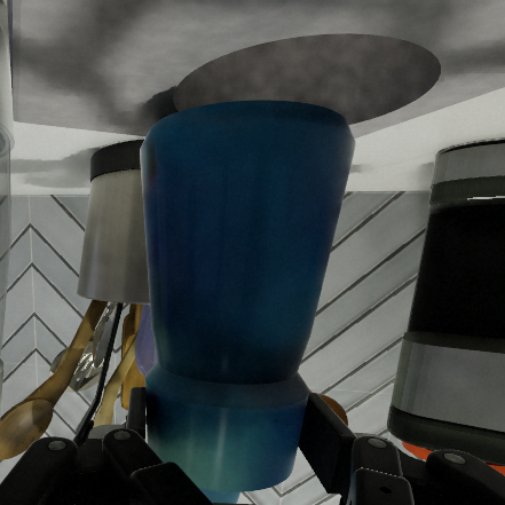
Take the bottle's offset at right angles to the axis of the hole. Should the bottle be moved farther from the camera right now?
No
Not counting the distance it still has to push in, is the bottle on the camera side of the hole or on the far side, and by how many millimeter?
On the far side, 15 mm.
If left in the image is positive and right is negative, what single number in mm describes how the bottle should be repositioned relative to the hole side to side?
-15 mm
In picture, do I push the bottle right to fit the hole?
Yes
